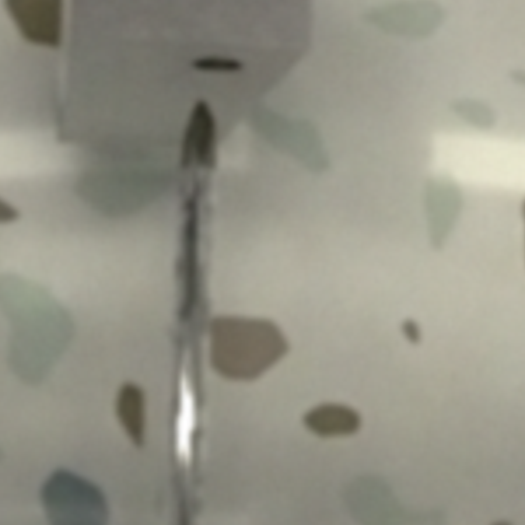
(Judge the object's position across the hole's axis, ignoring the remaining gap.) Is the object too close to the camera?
No.
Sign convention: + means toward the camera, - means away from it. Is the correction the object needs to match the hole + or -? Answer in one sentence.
The correction is +.
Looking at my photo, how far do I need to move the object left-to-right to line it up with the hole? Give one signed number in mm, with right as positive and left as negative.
+1.8 mm
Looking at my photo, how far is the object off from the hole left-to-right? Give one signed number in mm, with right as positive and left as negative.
-1.8 mm
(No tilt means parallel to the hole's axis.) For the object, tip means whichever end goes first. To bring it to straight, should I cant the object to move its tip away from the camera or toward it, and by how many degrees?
Tip toward the camera, 8.9°
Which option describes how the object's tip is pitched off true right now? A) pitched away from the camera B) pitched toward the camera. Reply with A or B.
A
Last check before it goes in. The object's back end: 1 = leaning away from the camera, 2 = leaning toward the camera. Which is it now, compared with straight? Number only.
2
